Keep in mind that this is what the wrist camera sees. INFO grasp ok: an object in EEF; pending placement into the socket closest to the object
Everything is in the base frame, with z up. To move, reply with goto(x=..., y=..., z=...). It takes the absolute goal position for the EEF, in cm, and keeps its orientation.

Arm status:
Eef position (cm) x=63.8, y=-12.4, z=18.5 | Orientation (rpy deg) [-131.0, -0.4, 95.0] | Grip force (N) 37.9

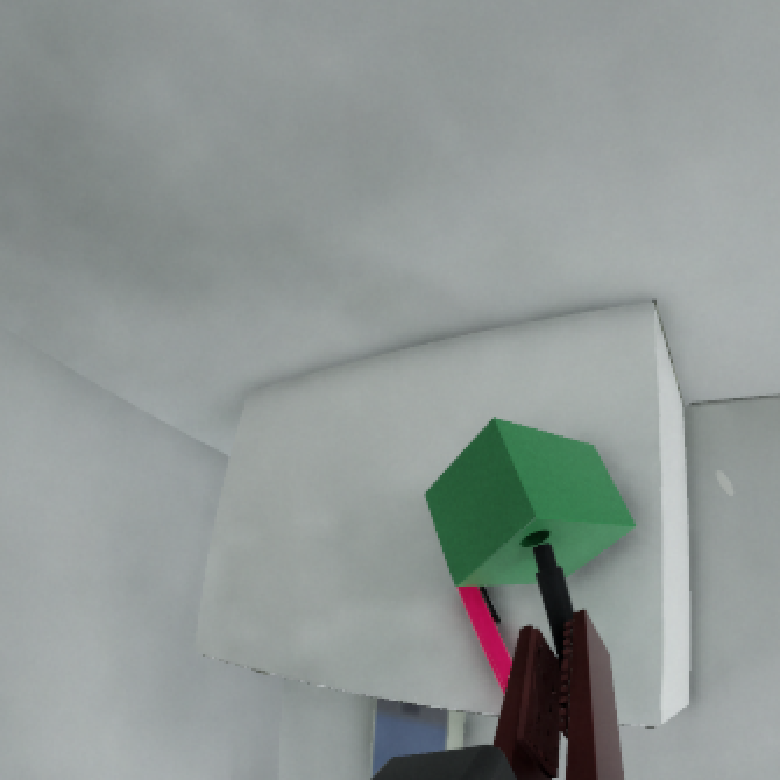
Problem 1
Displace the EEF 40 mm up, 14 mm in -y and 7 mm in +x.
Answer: goto(x=64.5, y=-13.8, z=22.5)
